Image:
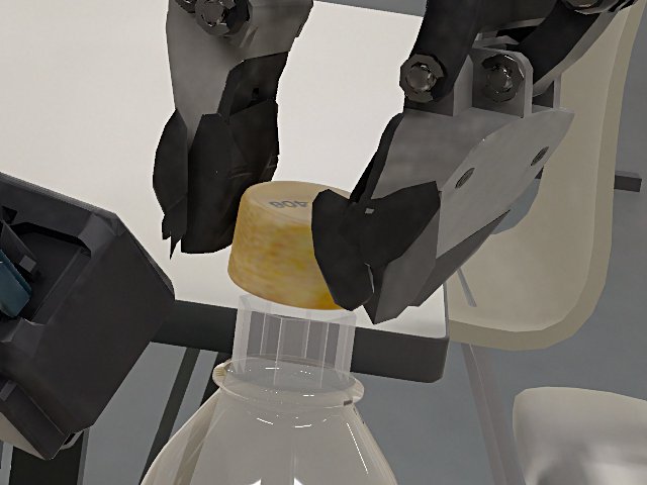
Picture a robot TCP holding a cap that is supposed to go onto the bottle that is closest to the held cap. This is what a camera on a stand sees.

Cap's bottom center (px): (299, 283)
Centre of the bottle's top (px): (297, 305)
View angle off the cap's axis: 70.6°
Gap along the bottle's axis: 3.2 mm
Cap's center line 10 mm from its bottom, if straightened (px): (305, 234)
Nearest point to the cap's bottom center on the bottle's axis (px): (299, 290)
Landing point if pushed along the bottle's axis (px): (297, 299)
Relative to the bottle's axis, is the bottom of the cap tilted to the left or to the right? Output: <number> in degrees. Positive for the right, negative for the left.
-2.4
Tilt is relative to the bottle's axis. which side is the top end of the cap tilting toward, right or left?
right
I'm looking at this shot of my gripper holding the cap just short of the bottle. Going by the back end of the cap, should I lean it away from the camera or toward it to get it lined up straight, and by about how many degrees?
Away from the camera, 5.1°
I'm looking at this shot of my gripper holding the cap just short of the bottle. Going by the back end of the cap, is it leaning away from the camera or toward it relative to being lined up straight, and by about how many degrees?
Toward the camera, 5.1°
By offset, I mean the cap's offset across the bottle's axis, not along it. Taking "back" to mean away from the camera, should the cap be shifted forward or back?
forward
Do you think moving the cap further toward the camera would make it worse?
No
